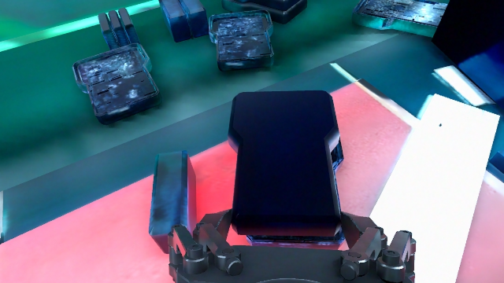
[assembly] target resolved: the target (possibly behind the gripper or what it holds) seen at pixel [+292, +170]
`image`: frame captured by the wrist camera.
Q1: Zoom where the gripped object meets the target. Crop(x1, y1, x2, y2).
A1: crop(130, 43, 370, 283)
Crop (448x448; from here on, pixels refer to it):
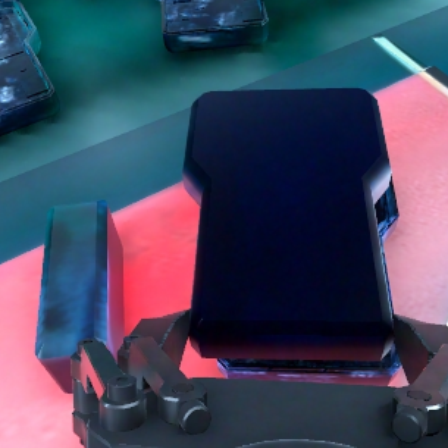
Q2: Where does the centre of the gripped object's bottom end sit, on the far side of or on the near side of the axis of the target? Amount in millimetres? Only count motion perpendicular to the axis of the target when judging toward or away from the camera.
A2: near side, 8.1 mm
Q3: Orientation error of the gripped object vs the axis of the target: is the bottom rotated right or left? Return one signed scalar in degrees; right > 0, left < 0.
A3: +0.6
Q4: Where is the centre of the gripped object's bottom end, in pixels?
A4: (285, 216)
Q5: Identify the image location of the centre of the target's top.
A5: (302, 238)
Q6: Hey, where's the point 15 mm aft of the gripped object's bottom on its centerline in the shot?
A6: (286, 197)
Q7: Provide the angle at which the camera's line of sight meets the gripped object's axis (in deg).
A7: 36.9°
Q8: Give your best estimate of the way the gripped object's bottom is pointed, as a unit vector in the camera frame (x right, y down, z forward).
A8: [0.07, 0.65, 0.76]
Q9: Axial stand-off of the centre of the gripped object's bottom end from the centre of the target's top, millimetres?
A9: 28.5 mm
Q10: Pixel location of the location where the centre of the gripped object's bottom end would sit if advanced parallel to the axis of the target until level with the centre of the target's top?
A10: (284, 249)
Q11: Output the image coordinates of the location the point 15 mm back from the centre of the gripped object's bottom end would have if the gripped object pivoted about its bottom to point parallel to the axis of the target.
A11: (286, 197)
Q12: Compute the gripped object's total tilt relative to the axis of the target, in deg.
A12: 0.7°
